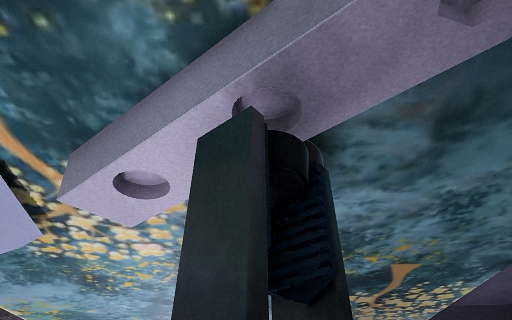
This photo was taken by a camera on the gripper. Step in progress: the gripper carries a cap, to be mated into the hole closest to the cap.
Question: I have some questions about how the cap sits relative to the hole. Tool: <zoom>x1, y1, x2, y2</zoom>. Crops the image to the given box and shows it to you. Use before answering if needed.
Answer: <zoom>170, 40, 330, 200</zoom>
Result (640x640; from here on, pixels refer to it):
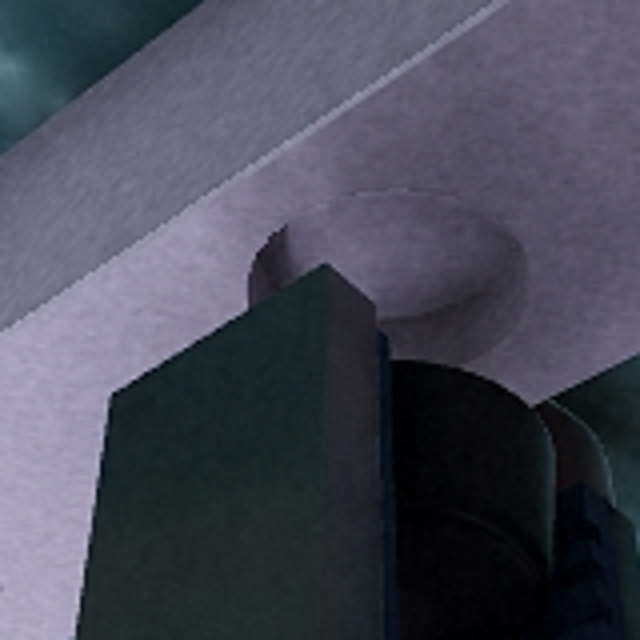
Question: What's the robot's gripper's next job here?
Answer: Tilt the cap's tail end 5° to the right, pivoting on its leading end. Shift the cap 2.0 mm further from the camera. Then push it straight in.
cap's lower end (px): (399, 454)
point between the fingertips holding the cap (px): (385, 472)
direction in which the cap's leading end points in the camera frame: [0.06, -0.82, 0.58]
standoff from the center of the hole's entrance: 20.1 mm
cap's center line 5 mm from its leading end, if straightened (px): (402, 503)
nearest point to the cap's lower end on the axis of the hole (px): (399, 468)
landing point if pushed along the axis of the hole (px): (389, 278)
